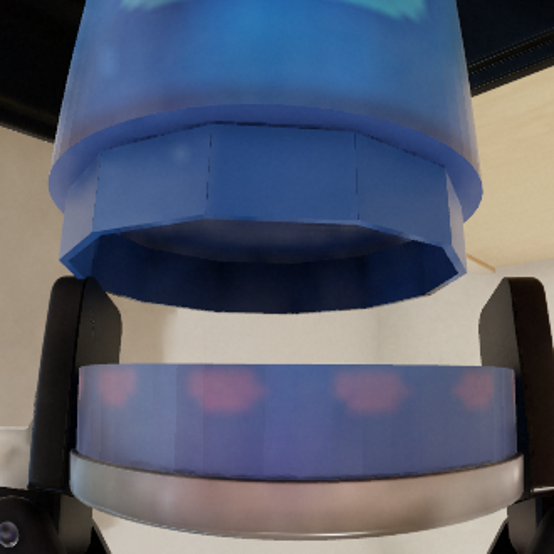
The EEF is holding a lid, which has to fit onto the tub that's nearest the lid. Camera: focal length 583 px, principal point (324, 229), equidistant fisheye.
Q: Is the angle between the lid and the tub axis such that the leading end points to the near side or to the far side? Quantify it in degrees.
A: 0°

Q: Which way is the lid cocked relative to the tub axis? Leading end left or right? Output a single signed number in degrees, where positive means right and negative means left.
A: +1

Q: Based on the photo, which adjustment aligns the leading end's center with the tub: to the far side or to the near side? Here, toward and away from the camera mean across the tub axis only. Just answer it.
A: Near side

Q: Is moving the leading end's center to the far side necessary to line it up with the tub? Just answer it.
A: No
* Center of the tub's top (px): (263, 282)
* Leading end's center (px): (296, 380)
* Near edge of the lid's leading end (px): (305, 363)
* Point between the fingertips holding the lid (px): (296, 257)
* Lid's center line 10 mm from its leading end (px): (296, 437)
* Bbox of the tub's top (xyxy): [62, 220, 463, 314]
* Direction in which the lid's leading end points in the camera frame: [0.00, -0.95, 0.30]
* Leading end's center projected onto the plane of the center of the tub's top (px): (296, 291)
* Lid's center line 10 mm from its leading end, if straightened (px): (297, 437)
